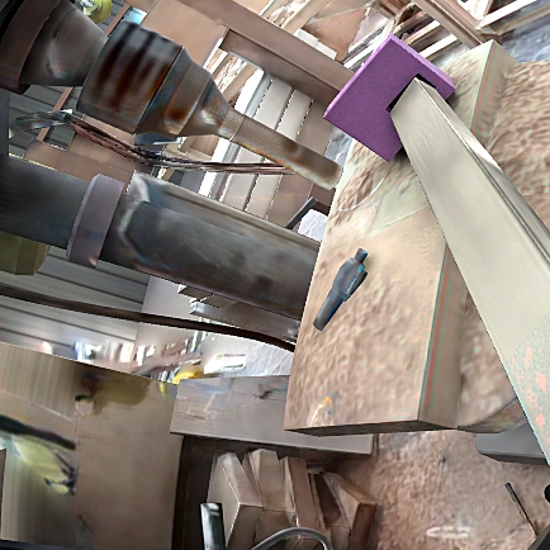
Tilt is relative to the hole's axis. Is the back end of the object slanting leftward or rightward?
It slants rightward.

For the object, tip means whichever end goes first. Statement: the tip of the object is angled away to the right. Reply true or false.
false

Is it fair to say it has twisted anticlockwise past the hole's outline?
Yes

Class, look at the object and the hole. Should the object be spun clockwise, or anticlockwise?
clockwise
